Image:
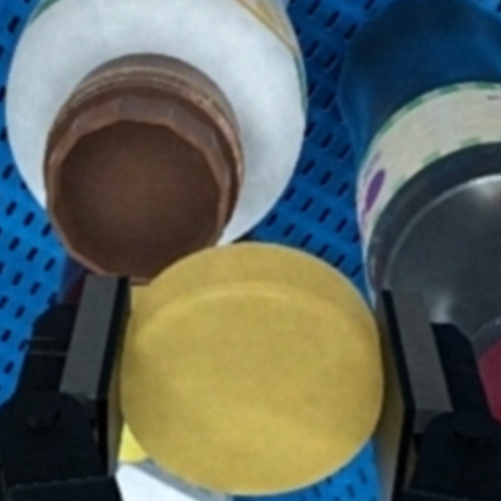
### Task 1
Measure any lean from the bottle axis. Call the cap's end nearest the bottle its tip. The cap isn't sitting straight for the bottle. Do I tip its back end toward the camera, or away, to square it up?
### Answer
Toward

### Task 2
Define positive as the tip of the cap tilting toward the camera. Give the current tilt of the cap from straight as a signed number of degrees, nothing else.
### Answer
7

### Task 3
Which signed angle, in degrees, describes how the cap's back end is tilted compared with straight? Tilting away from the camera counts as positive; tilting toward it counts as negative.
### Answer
+7°

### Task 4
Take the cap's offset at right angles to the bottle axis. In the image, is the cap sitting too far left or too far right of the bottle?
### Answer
Right

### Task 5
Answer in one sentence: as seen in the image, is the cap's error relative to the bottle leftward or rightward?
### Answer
Its error is rightward.

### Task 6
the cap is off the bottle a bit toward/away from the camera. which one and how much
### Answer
away, 3.8 mm

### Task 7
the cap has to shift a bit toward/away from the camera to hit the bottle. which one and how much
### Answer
toward, 3.8 mm

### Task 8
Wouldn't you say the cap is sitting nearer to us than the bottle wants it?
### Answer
No
